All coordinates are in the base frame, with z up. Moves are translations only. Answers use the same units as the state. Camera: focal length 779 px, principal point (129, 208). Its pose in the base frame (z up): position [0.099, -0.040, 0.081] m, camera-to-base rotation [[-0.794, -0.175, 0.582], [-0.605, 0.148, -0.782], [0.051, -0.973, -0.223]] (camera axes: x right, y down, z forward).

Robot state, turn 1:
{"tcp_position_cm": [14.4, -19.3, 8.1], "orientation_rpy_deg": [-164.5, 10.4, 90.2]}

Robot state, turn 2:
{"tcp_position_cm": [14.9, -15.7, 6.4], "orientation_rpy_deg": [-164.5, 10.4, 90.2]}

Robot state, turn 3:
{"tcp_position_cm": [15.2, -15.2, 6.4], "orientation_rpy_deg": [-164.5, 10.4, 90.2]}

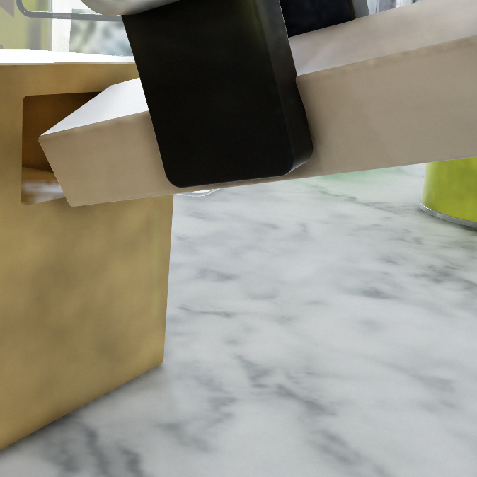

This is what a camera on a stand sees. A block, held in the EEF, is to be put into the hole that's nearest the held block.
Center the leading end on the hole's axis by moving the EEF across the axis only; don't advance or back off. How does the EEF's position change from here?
[0.0, 0.0, -0.1]
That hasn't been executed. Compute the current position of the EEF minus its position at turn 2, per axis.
[0.3, 0.5, 0.0]
